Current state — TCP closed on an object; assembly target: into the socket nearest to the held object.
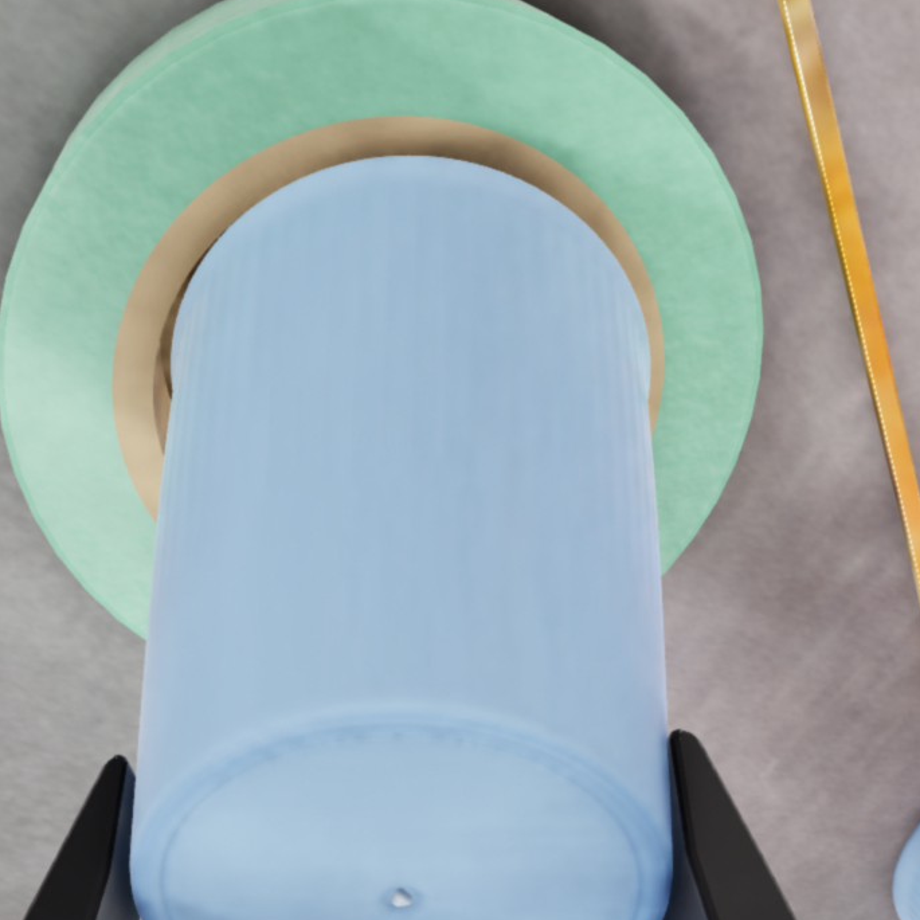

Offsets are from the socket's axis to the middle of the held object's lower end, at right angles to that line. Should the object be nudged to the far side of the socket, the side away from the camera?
Yes

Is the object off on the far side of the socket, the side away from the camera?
No

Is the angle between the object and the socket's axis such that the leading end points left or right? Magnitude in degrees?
10.1° right

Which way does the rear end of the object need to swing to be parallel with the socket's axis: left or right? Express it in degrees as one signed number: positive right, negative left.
10.1

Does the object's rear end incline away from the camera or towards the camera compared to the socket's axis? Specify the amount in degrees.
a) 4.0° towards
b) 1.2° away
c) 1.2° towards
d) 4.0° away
d

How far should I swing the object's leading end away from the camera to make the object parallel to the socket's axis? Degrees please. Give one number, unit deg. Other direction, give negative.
4.0
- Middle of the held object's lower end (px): (411, 387)
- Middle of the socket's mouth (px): (397, 401)
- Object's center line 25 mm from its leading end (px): (409, 465)
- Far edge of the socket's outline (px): (460, 587)
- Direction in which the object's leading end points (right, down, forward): [0.00, -0.58, 0.81]
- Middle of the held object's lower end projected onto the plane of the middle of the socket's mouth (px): (404, 367)
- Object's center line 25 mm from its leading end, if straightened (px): (433, 449)
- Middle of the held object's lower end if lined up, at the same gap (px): (403, 422)
